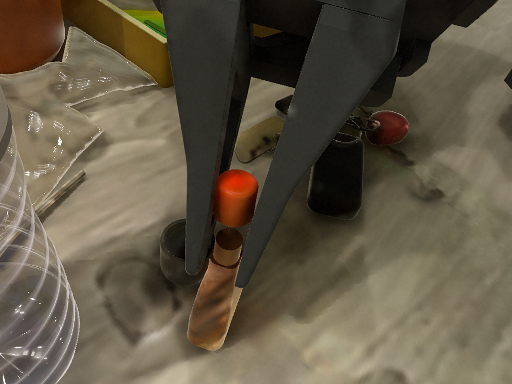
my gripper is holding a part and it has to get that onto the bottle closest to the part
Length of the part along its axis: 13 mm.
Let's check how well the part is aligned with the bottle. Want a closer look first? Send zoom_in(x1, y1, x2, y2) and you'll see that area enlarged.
zoom_in(170, 130, 300, 260)
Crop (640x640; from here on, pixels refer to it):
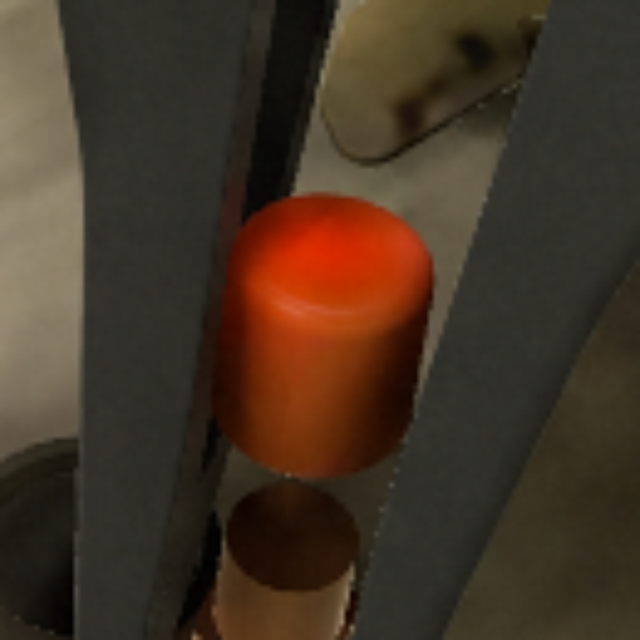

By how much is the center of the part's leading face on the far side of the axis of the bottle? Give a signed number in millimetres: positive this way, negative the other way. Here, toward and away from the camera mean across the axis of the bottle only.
-2.4

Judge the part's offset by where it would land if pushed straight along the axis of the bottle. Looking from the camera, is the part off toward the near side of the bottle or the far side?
Near side
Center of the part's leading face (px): (309, 411)
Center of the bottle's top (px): (292, 536)
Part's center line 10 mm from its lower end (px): (328, 294)
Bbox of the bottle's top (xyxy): [224, 482, 358, 591]
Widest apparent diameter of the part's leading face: 204 px
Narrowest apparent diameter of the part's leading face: 147 px
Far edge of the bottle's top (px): (302, 483)
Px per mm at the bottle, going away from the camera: 11.8
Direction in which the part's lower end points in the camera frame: [-0.15, 0.72, 0.68]
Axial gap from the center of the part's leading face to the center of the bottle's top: 16.1 mm
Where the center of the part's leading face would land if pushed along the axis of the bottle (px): (281, 563)
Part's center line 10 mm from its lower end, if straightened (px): (329, 302)
